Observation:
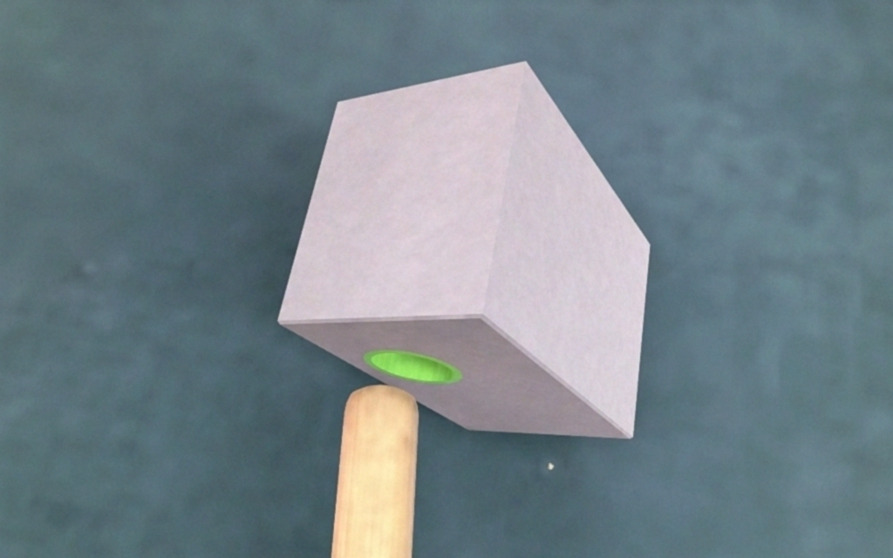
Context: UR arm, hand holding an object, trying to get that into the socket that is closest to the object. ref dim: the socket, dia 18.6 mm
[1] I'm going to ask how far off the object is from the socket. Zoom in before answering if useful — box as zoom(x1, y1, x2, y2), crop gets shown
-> zoom(240, 248, 550, 558)
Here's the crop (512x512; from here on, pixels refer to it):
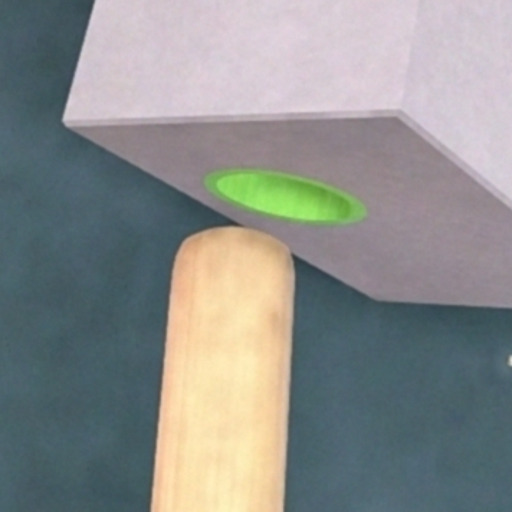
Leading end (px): [236, 239]
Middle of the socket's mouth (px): [285, 198]
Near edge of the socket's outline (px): [290, 178]
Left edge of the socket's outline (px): [215, 184]
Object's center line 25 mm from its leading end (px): [221, 435]
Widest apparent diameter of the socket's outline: 140 px
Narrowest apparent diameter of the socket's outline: 38 px
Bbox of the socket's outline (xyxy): [216, 174, 353, 220]
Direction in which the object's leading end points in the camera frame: [0.03, -0.86, 0.50]
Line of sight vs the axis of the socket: 75°
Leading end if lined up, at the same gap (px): [275, 247]
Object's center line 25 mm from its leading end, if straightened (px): [194, 437]
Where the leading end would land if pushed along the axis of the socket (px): [247, 189]

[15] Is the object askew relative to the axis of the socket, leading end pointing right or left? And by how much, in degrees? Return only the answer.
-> Left, 7°

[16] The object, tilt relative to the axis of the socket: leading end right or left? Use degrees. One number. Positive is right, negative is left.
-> -7

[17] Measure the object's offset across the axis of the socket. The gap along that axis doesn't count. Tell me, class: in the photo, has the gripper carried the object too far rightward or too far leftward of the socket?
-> It has carried it too far leftward.

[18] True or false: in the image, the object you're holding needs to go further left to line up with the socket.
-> False

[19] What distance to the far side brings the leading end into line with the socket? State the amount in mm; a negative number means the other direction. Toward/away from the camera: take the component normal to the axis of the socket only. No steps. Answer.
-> +0.2

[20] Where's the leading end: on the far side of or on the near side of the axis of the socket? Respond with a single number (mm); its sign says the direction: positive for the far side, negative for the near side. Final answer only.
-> -0.2

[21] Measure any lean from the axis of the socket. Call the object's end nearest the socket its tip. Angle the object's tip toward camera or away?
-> toward

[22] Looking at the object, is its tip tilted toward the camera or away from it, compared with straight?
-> away
